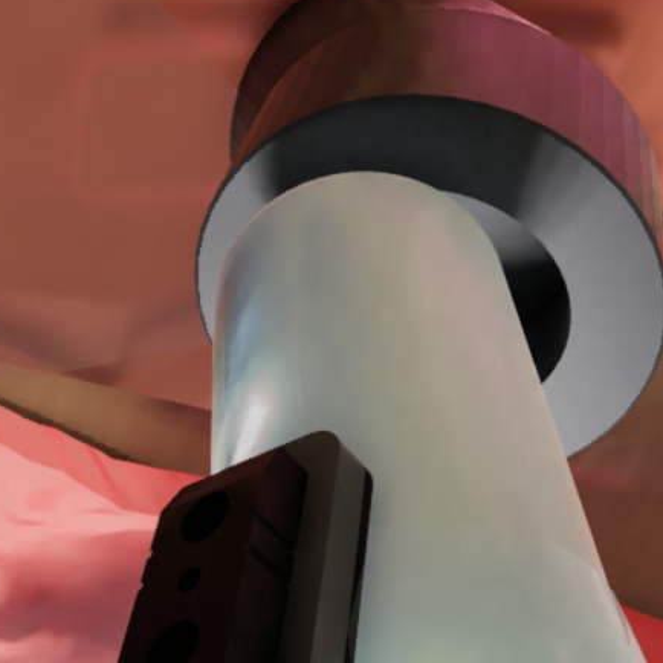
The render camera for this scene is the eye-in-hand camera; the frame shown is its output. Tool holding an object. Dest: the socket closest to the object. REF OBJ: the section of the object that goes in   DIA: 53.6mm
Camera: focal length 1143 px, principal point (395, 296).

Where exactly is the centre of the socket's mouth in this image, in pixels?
(425, 313)
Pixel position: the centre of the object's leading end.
(358, 292)
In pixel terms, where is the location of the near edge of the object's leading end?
(382, 168)
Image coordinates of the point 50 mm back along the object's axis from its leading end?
(386, 467)
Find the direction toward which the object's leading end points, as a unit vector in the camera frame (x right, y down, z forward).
[-0.11, -0.53, 0.84]
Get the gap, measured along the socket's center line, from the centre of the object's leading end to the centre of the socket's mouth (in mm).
12.7 mm
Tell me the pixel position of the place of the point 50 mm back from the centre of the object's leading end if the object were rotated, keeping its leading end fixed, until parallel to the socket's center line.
(303, 480)
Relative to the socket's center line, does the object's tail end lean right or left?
Right
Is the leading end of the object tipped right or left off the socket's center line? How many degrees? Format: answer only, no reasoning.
Left, 13.5°
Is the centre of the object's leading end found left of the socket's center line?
Yes
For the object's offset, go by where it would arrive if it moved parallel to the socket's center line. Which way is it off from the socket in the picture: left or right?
Left
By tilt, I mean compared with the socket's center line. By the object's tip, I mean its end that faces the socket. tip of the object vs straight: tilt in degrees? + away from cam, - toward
+6.3°
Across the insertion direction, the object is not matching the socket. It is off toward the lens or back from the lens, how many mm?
Toward the lens, 10.6 mm.
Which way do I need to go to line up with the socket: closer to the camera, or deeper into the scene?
Deeper into the scene.
